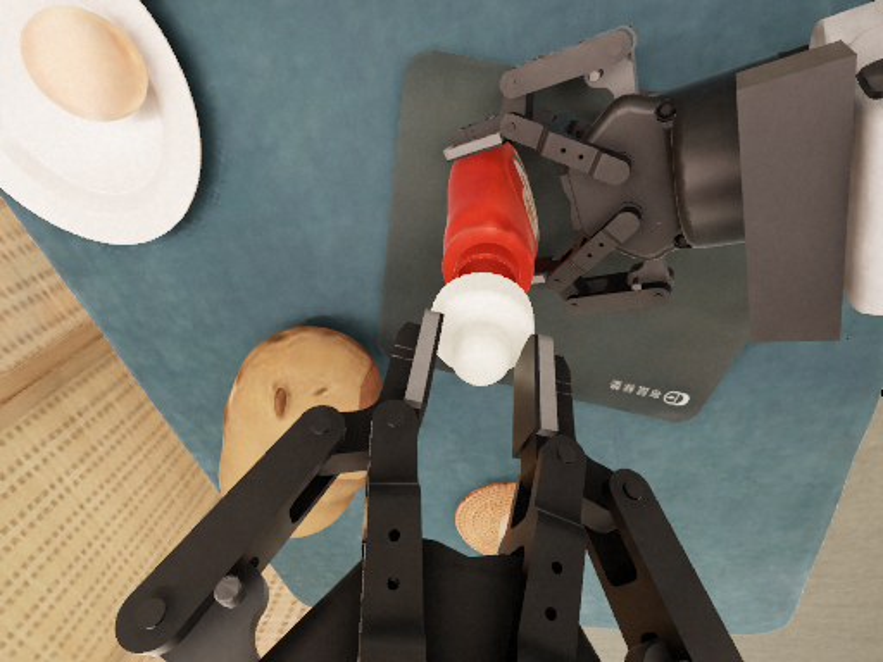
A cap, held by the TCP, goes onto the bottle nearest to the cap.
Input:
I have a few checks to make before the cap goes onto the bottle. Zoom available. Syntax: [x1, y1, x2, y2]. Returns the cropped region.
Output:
[360, 200, 570, 410]
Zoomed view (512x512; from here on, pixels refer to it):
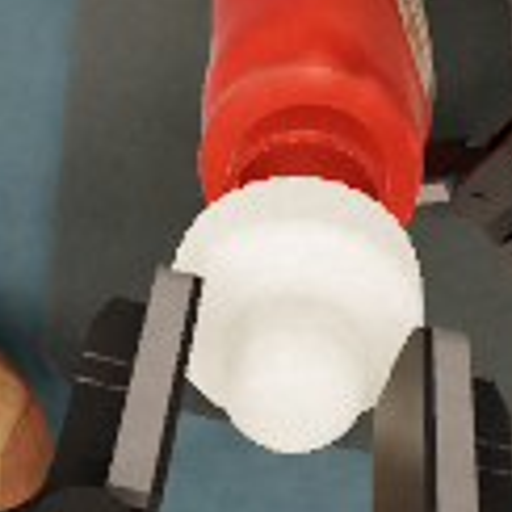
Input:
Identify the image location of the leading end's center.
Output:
(295, 284)
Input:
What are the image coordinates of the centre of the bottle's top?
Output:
(304, 208)
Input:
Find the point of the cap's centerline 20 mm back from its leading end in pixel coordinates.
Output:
(293, 361)
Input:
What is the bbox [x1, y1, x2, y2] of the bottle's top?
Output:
[220, 129, 389, 280]
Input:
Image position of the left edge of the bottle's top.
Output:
(220, 198)
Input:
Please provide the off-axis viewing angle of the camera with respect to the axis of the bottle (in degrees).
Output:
27
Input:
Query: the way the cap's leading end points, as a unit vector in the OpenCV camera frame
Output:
[0.09, -0.57, 0.81]
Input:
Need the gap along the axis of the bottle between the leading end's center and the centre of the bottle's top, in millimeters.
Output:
26.6
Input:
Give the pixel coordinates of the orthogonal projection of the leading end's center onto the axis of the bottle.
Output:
(294, 284)
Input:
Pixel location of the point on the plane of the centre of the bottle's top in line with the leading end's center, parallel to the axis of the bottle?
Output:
(304, 208)
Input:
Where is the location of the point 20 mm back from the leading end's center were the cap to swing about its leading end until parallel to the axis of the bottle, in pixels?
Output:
(286, 357)
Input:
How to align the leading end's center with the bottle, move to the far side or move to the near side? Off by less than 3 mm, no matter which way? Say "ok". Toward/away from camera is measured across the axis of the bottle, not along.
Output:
ok
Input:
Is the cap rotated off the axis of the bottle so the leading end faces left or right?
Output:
left
